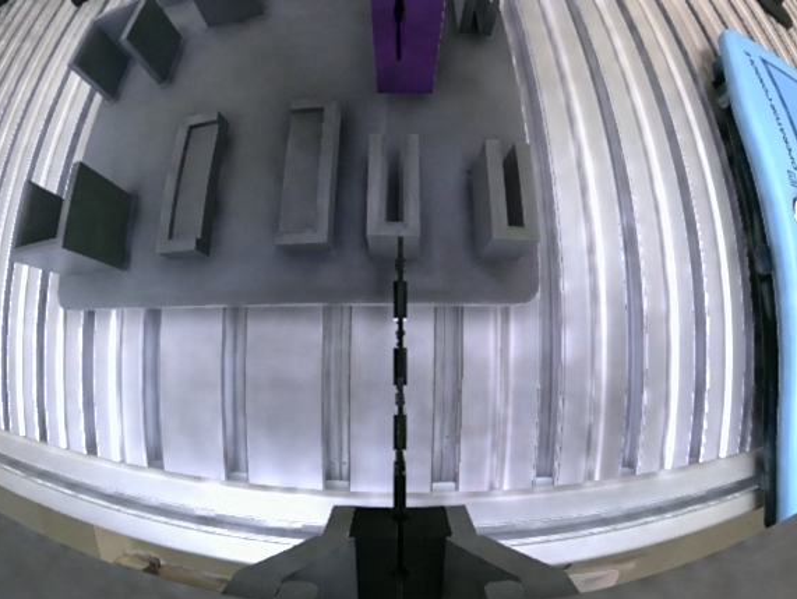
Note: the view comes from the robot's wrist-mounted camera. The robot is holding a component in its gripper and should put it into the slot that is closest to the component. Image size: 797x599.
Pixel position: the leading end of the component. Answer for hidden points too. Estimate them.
(399, 252)
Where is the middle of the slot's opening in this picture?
(398, 31)
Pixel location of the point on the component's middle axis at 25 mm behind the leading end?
(400, 356)
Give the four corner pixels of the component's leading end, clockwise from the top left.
(397, 235), (403, 235), (401, 264), (397, 264)
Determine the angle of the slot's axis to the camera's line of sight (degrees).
42
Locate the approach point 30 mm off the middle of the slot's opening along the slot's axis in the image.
(399, 96)
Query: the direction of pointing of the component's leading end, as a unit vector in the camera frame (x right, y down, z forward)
[-0.01, -1.00, 0.02]
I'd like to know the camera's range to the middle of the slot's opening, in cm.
13.8 cm
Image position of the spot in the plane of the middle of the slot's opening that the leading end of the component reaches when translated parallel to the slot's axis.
(398, 25)
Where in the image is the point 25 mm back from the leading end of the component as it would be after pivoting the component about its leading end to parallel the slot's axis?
(400, 356)
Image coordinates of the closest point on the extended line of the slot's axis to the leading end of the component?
(400, 254)
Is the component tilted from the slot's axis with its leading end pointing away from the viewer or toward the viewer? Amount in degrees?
2 deg toward
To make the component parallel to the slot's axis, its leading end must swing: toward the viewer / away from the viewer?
Away
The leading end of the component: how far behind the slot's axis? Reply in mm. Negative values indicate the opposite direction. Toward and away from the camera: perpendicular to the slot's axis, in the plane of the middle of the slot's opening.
-2.7
